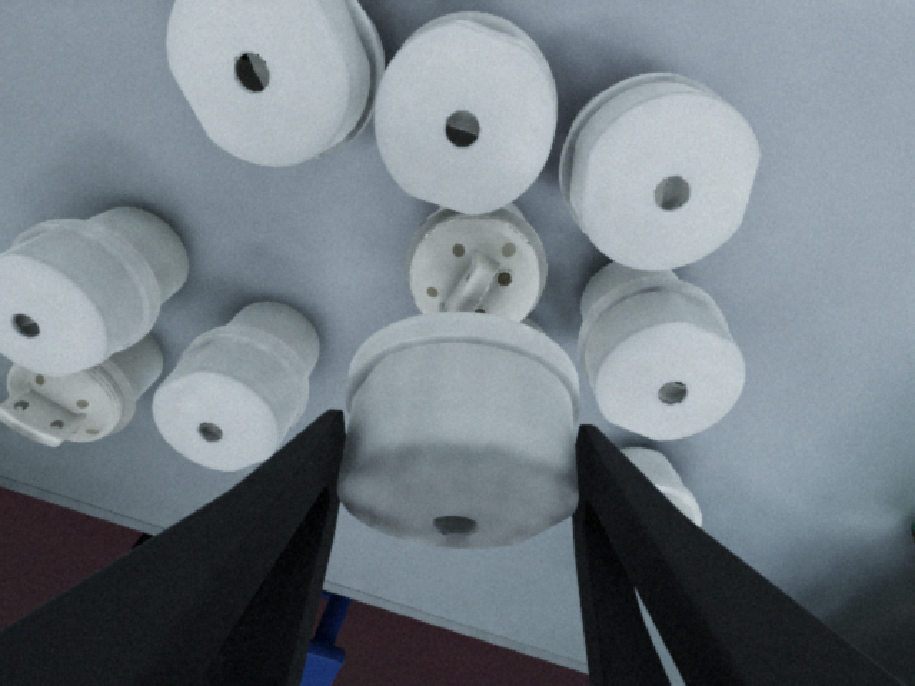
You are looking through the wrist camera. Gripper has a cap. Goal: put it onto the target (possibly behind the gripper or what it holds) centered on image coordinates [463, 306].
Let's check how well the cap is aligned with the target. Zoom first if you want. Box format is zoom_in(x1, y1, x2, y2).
zoom_in(110, 140, 570, 600)
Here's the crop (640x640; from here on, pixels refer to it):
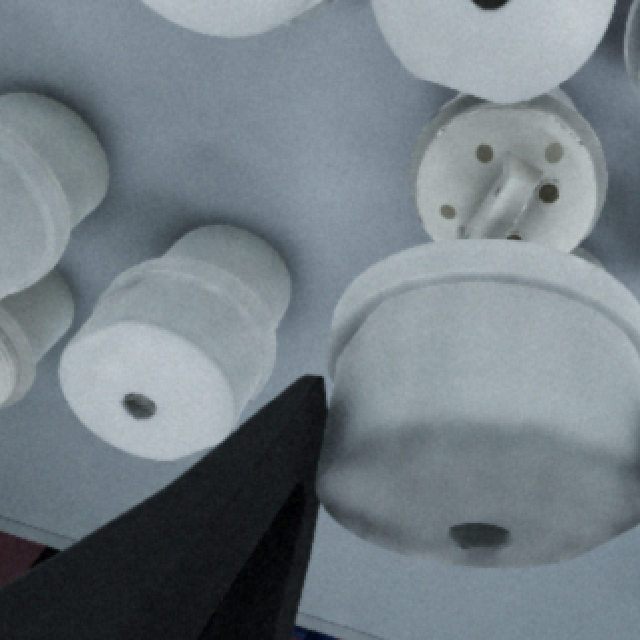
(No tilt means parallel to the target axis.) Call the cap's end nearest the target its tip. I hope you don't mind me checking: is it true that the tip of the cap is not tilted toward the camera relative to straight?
No
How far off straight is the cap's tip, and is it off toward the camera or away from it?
18°, toward the camera
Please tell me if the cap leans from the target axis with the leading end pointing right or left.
Left
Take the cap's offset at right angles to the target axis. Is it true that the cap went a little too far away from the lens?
No
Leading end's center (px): [490, 347]
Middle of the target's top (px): [491, 231]
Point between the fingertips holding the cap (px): [486, 416]
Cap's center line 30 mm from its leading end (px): [479, 528]
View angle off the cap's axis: 54°
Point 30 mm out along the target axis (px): [481, 305]
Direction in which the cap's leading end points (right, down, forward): [0.05, -0.75, 0.66]
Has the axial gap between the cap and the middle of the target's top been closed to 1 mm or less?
No
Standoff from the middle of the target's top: 45.3 mm
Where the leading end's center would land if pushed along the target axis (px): [504, 223]
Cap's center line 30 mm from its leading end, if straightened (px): [474, 485]
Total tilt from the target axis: 18°
